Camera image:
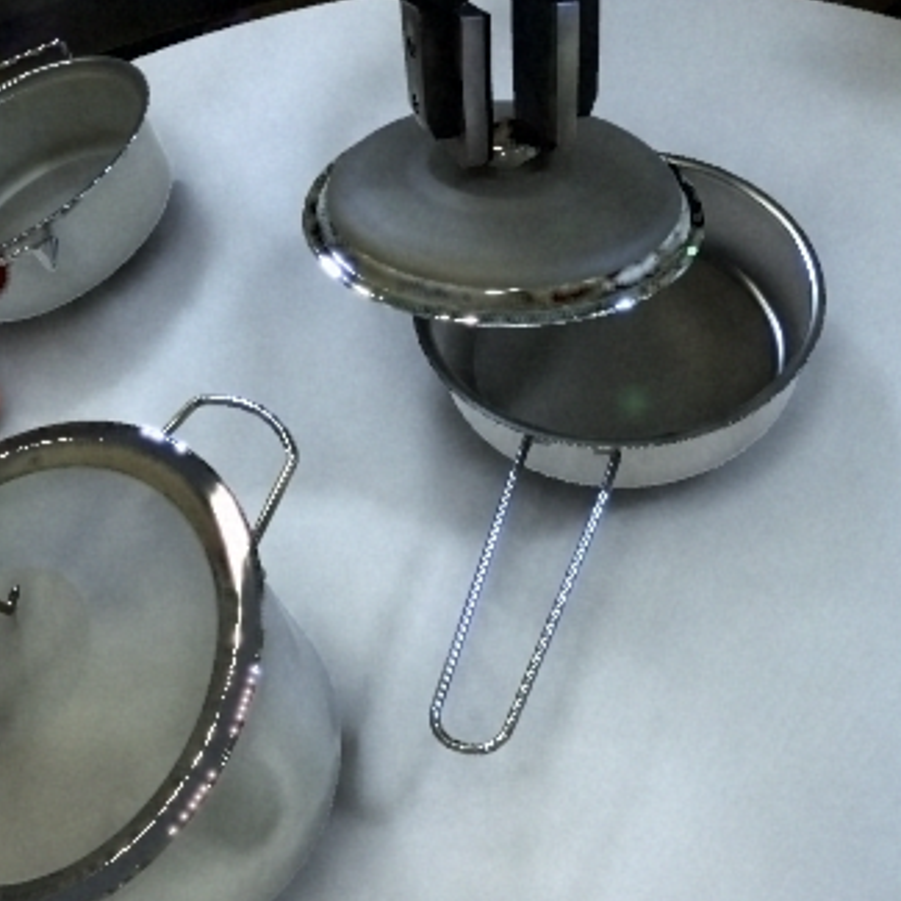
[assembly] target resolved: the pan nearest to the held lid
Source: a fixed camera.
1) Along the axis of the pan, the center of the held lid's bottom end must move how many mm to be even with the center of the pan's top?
13.2 mm
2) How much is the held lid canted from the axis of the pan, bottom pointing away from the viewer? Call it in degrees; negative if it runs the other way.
-9
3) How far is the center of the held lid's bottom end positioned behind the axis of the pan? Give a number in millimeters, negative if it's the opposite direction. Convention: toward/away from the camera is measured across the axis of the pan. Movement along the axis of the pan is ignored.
17.5
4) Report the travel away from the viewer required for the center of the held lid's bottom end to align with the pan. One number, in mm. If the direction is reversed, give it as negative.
-17.5
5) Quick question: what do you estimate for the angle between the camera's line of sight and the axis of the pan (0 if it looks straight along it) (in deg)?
43°
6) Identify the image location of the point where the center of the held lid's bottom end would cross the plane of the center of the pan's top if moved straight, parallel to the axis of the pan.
(510, 240)
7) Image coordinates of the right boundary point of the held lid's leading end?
(700, 208)
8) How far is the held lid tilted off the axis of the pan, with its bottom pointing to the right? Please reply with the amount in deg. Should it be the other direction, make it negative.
-9
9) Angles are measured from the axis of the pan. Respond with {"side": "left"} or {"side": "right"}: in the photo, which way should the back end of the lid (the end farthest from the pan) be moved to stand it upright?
{"side": "left"}
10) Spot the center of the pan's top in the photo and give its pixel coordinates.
(617, 279)
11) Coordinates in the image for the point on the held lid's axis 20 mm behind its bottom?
(505, 131)
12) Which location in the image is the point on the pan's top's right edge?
(821, 264)
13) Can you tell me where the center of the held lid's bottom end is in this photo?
(503, 202)
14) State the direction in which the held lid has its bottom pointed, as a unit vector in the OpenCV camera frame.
[-0.01, 0.48, 0.88]
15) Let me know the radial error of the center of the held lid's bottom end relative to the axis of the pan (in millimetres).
30.0 mm
